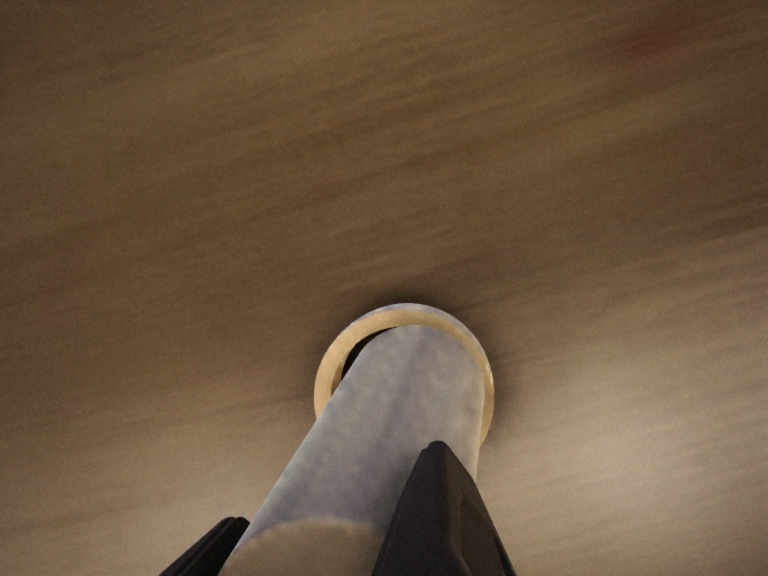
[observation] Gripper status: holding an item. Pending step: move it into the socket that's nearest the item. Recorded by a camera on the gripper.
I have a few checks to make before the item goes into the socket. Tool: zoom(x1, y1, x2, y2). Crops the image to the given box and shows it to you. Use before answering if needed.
zoom(220, 196, 600, 576)
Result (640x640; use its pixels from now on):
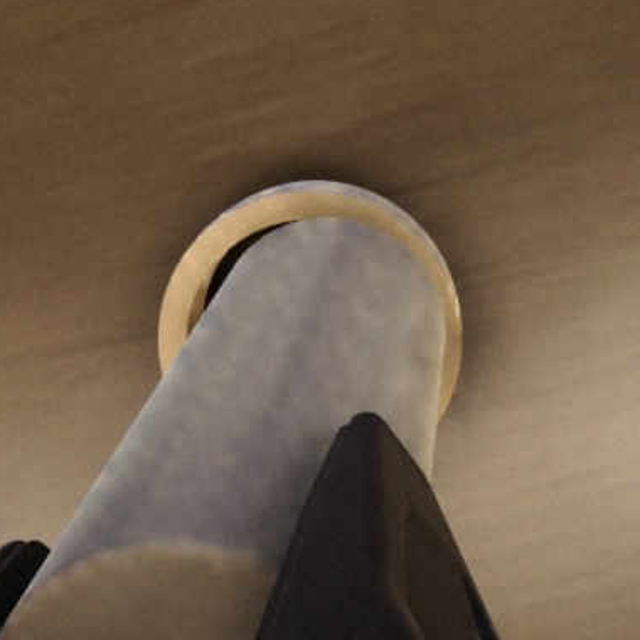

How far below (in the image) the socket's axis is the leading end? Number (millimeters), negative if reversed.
-3.2

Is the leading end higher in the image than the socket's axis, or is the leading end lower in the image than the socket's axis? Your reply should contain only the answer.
Higher

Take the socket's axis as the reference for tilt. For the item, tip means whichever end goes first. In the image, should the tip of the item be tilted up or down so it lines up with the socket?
down

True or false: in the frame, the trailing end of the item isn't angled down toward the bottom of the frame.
False

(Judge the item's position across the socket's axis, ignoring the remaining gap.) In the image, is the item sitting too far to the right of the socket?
Yes

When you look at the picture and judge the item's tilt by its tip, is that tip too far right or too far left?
The tip is too far right.

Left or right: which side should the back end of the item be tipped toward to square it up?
Right

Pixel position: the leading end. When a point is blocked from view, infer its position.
[330, 326]

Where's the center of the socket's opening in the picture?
[308, 342]

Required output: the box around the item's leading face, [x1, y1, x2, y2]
[219, 216, 444, 432]

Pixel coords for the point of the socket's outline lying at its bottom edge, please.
[307, 463]

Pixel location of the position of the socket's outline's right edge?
[432, 344]

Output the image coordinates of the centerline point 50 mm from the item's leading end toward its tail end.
[275, 495]

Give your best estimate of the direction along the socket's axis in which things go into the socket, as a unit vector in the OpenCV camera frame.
[0.10, -0.07, 0.99]

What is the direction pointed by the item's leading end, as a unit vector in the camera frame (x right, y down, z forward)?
[0.14, -0.20, 0.97]

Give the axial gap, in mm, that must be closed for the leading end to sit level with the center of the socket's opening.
Unclear when looking along the axis: about 0 to 11 mm. A side view would help.

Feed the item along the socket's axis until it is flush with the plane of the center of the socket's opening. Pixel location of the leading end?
[333, 318]

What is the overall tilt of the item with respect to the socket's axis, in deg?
8°
